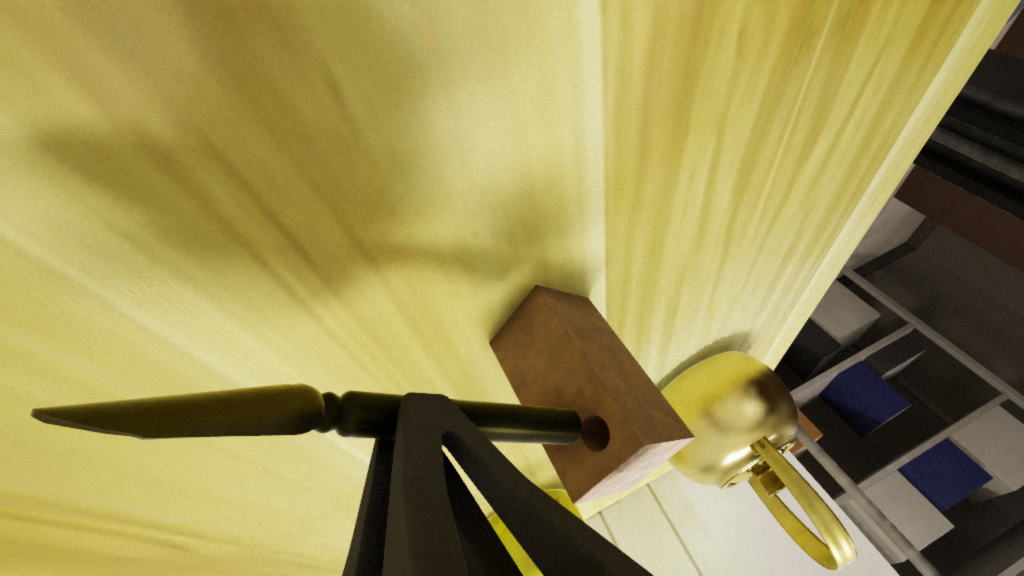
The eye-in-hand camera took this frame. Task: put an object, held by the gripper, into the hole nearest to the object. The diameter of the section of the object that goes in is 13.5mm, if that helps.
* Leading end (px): (569, 426)
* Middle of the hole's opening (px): (594, 433)
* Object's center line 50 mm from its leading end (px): (470, 423)
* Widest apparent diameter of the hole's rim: 37 px
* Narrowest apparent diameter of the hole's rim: 29 px
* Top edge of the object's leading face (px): (567, 408)
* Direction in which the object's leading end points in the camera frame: [0.72, 0.23, 0.66]
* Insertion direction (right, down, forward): [0.71, 0.16, 0.68]
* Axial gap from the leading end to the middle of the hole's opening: 1.13 cm
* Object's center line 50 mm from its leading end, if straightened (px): (471, 434)
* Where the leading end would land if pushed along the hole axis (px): (586, 425)
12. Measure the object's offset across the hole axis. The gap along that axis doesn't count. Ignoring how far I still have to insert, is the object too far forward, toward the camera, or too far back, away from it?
It's too far back.
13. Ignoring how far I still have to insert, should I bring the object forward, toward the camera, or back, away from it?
I should bring it forward.
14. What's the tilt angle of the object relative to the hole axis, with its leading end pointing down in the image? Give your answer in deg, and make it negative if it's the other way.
4
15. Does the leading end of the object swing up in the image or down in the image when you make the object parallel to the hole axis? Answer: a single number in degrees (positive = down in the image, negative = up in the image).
-4
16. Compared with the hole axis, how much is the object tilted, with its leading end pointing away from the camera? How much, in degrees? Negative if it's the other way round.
0
